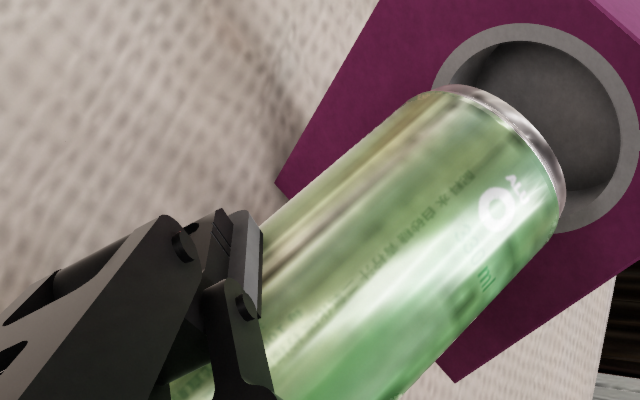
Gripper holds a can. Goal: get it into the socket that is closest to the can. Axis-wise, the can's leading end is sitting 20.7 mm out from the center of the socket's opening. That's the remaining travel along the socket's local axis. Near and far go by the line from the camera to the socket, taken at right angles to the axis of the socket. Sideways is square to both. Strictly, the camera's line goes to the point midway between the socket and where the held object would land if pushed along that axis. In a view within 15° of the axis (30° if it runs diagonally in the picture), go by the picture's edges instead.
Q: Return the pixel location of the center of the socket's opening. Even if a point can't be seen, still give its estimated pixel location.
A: (522, 134)
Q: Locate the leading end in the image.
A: (489, 156)
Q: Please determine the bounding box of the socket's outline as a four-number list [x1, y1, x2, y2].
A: [440, 40, 620, 219]
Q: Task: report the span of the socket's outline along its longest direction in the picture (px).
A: 189 px
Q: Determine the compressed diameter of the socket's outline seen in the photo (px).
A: 168 px
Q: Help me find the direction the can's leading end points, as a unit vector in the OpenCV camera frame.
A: [0.72, -0.62, 0.32]
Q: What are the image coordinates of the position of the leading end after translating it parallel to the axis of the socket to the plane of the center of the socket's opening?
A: (521, 133)
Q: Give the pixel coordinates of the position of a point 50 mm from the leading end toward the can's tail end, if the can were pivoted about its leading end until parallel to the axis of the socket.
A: (391, 229)
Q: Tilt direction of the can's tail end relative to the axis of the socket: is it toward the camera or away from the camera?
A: Away
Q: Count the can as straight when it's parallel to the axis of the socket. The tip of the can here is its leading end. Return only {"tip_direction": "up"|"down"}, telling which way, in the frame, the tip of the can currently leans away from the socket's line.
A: {"tip_direction": "up"}
